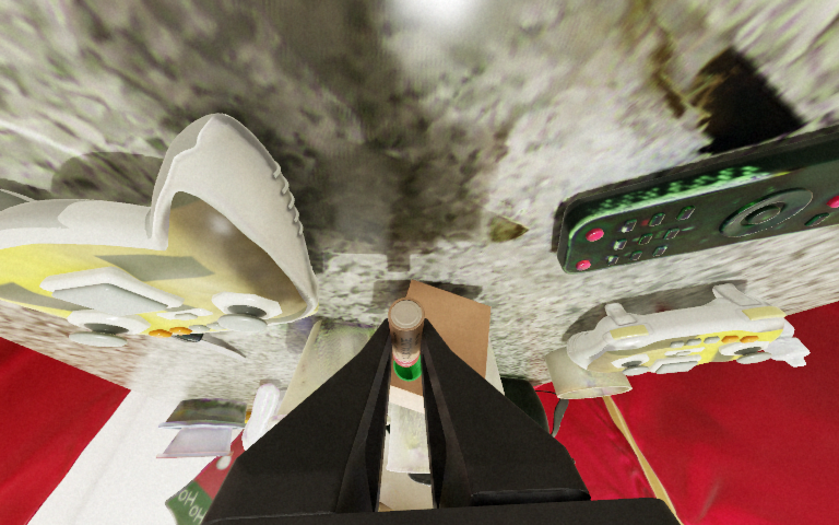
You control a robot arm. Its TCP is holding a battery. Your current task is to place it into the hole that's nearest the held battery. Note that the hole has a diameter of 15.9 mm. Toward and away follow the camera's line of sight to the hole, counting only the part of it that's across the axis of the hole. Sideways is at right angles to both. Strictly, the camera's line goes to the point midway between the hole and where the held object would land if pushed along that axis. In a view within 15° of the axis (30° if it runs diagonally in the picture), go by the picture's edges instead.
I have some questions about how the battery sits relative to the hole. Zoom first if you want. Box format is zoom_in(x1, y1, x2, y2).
zoom_in(360, 280, 470, 390)
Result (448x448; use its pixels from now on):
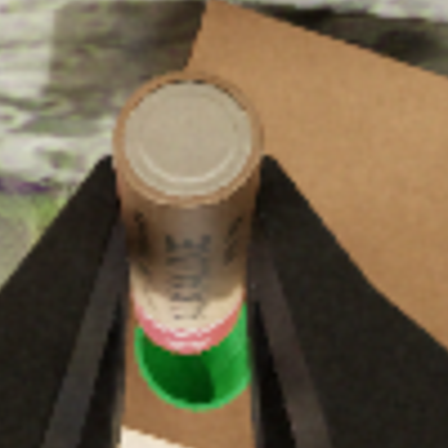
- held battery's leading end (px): [188, 301]
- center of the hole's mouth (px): [197, 343]
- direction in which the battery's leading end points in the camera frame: [-0.04, 0.61, 0.79]
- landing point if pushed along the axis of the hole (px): [175, 323]

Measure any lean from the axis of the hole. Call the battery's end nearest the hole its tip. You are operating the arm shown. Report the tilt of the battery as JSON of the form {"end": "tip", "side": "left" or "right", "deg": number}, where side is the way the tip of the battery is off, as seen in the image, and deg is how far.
{"end": "tip", "side": "right", "deg": 8}

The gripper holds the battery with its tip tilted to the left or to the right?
The tip is tilted to the right.

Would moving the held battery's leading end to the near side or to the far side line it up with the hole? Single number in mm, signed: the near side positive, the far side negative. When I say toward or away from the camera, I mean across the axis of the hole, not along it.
0.6

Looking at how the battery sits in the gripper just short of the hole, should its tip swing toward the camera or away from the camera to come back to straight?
Its tip should swing 5° toward the camera.

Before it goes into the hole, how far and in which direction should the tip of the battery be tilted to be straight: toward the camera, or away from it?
5° toward the camera

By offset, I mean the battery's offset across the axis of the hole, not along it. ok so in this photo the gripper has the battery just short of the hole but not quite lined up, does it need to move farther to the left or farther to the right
farther to the right

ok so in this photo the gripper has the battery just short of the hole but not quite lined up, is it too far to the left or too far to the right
too far to the left
